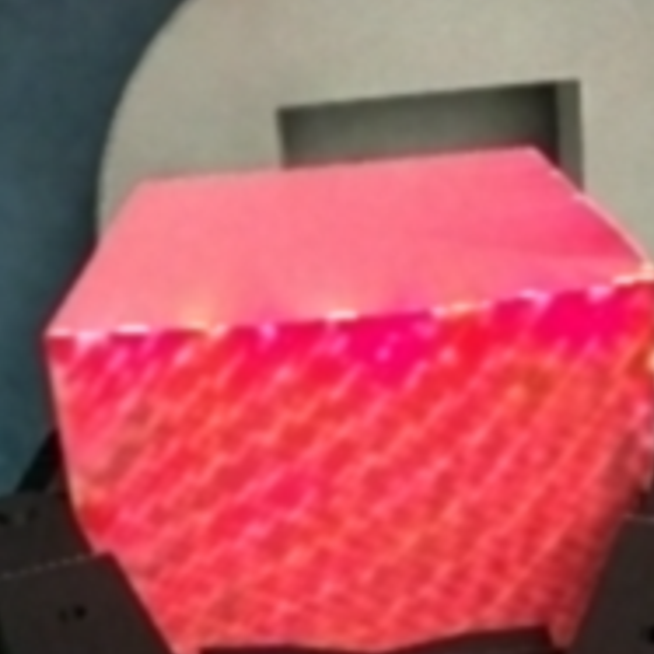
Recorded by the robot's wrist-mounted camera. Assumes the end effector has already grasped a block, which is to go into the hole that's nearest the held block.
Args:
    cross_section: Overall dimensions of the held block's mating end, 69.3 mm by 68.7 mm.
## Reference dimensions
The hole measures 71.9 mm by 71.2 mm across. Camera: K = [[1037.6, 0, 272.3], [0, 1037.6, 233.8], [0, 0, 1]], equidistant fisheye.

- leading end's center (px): x=350, y=353
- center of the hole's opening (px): x=438, y=242
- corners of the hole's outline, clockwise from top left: x=270, y=107, x=580, y=78, x=586, y=365, x=303, y=394
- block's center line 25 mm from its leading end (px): x=354, y=415
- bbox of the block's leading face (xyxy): [134, 147, 540, 531]
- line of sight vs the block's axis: 22°
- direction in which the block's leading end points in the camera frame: [0.04, -0.27, 0.96]
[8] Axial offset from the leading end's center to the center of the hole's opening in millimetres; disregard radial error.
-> Hard to tell at this size: probably 42 to 68 mm. A closer look would settle it.
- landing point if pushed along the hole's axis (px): x=342, y=245
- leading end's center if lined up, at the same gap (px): x=476, y=350
